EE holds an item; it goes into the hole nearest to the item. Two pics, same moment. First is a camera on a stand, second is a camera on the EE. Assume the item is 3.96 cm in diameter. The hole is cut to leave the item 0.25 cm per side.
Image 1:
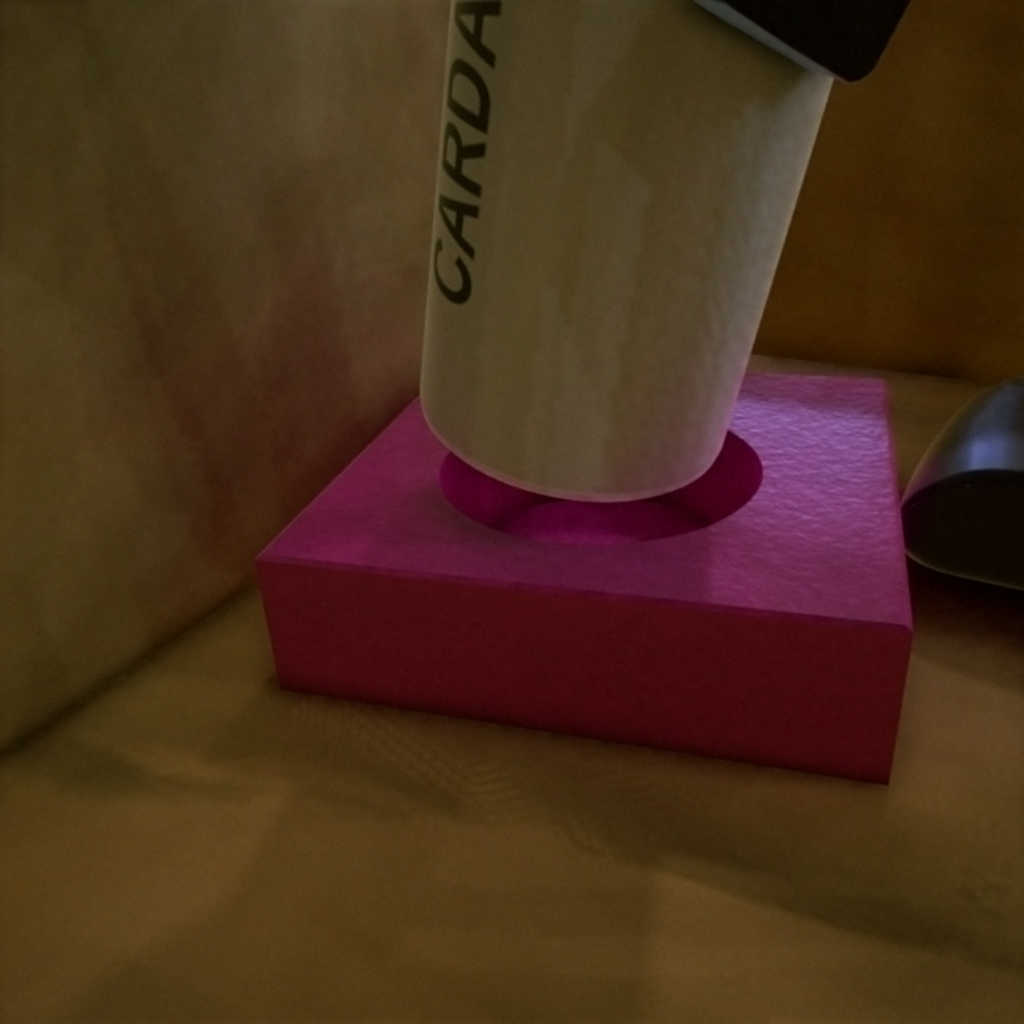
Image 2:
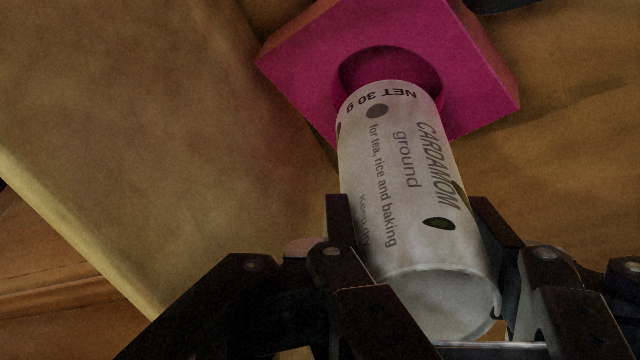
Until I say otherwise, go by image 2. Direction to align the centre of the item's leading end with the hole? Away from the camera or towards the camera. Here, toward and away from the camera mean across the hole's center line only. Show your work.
Image 2: leading end at (386, 122), hole at (386, 96)
Image 1: leading end at (570, 415), hole at (598, 465)
Let g be the gap along the axis, d the offset away from image 2's camera, and s the offset to the right in image 2
s ≈ 2.2 mm
In image 2 it looks 10.0 mm out along the axis: 0.57 g + 0.82 d - 0.01 s = 10.0
In image 1 it looks 6.5 mm out along the axis: 0.9 g - 0.23 d - 0.36 s = 6.5
Solving: g = 9.5 mm, d = 5.6 mm
Answer: Towards

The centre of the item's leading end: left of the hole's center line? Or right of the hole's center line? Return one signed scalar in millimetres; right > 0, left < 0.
+2.2

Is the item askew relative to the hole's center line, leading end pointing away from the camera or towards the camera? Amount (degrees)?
5° away

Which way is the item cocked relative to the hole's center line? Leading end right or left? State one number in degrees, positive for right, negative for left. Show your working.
Leading end at (386, 122)
50 mm back along its center line: (404, 211)
If it were straight, that would be at (367, 216)
The difference has a component of 35.3 px right
At about 3.14 px/mm, that's 35.3 / 3.14 = 11.2 mm
Its rear end leans asin(11.2 / 50) = 13° that way, so its leading end points left
Answer: -13
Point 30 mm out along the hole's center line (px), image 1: (595, 248)
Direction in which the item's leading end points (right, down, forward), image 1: [-0.13, 0.79, 0.60]
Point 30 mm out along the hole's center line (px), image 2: (375, 144)
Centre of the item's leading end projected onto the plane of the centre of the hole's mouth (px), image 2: (389, 108)
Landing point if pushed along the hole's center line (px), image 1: (572, 481)

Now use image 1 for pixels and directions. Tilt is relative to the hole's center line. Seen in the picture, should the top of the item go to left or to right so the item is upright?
left
